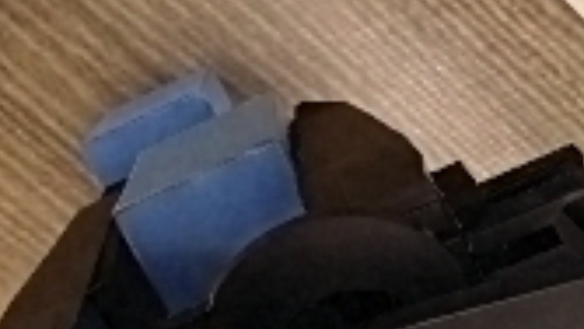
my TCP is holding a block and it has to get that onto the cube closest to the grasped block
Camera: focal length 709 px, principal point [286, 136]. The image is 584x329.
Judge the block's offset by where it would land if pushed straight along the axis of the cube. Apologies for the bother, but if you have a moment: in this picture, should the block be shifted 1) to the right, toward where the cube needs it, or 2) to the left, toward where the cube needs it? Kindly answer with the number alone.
2
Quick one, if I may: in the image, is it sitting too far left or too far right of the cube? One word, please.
right
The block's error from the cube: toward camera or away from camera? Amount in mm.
Toward camera, 5.4 mm.
